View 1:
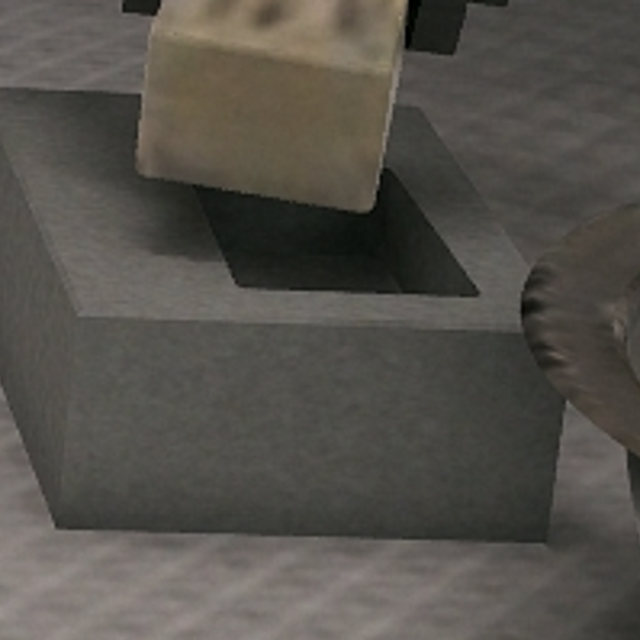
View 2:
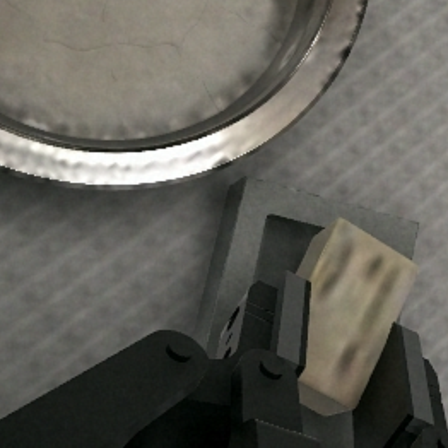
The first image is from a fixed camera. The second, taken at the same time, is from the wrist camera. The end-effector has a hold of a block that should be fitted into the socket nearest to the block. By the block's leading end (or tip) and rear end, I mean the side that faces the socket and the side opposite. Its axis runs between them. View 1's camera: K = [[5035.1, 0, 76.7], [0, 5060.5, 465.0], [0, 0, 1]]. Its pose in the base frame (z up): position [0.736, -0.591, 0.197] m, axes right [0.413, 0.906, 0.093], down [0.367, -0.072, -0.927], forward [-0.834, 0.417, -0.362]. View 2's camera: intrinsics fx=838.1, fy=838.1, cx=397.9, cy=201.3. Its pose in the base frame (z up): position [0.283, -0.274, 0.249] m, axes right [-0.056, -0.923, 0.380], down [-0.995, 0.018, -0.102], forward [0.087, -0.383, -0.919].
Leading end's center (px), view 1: (279, 98)
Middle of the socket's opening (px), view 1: (321, 225)
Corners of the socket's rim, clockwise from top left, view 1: (169, 158), (398, 167), (483, 297), (238, 288)
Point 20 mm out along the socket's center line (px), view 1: (341, 49)
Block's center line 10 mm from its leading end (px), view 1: (289, 18)
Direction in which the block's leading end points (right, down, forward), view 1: [-0.09, 0.82, 0.57]
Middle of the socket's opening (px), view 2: (296, 300)
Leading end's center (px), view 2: (322, 325)
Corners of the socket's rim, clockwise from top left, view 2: (267, 212), (356, 235), (324, 387), (230, 369)
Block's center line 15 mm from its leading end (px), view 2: (345, 313)
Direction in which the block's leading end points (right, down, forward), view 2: [-0.45, 0.31, 0.84]
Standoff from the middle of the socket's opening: 13 mm
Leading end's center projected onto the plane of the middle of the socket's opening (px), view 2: (308, 323)
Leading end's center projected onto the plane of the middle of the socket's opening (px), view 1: (267, 207)
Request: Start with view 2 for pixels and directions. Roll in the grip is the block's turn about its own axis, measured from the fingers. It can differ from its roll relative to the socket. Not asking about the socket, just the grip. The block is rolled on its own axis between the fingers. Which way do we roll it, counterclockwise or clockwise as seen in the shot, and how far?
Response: Counterclockwise, 5°
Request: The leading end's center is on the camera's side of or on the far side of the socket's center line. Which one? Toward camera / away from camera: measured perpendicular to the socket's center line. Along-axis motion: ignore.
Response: Far side
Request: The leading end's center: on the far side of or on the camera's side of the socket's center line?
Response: Far side
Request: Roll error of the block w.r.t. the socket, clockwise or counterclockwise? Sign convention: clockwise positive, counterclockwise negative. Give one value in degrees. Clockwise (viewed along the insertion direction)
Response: 17
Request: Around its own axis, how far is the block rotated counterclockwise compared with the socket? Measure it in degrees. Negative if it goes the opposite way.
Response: -17
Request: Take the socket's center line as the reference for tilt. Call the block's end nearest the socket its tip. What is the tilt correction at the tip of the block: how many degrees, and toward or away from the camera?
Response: 4° away from the camera
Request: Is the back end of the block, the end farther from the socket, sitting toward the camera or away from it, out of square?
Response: Away from it
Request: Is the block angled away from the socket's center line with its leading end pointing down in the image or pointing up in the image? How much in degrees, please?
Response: Down, 13°
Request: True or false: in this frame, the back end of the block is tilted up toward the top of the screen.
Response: True
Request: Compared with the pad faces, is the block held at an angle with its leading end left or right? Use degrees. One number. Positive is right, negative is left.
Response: 0
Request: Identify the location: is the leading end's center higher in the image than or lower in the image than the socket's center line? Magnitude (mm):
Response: Lower, 6 mm
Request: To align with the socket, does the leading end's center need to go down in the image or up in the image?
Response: Up
